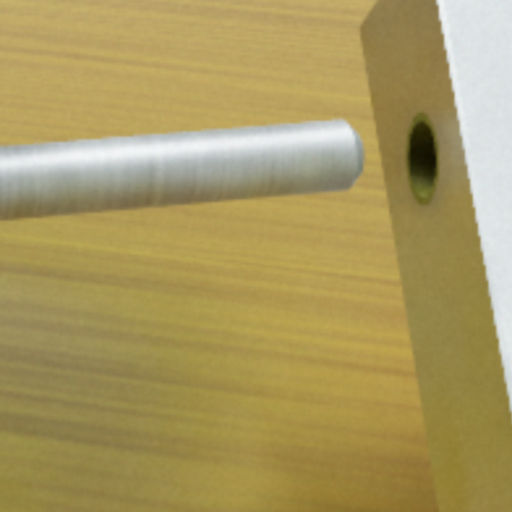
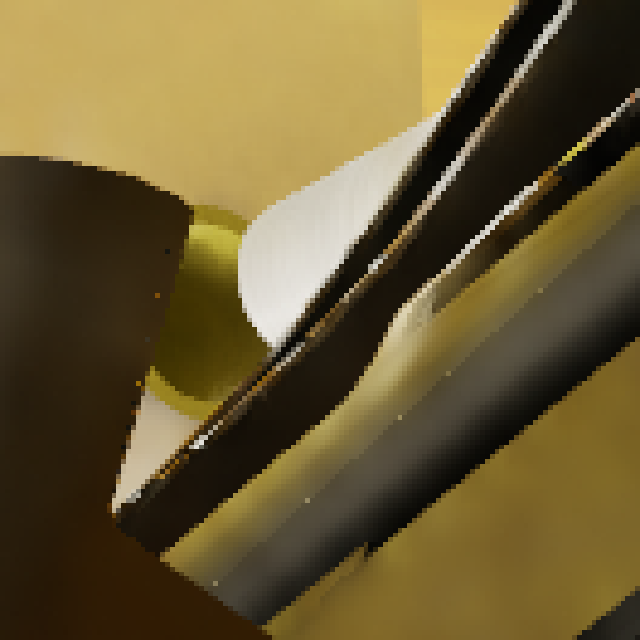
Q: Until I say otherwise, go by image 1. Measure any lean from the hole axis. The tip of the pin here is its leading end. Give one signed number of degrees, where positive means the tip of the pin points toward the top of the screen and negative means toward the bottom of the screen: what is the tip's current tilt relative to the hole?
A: 2
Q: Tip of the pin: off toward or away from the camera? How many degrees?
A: Away, 3°
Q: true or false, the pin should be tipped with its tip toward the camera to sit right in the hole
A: true
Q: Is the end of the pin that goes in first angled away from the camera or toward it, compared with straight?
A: away
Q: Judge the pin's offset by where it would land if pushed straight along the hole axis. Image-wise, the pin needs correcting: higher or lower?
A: Lower
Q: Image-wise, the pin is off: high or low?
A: High
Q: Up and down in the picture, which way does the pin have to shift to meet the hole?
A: Down
